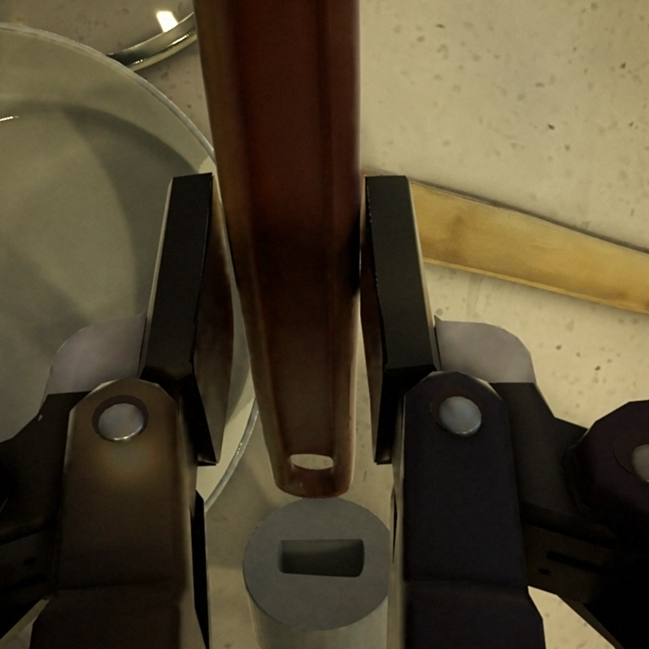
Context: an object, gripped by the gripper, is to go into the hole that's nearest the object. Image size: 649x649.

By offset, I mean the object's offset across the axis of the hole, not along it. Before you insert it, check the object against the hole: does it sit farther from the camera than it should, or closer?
Closer
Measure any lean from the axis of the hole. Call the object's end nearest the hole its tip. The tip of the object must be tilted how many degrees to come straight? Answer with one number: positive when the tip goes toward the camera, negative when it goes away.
+18°
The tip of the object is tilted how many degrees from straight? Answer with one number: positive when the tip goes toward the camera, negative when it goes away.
-18°
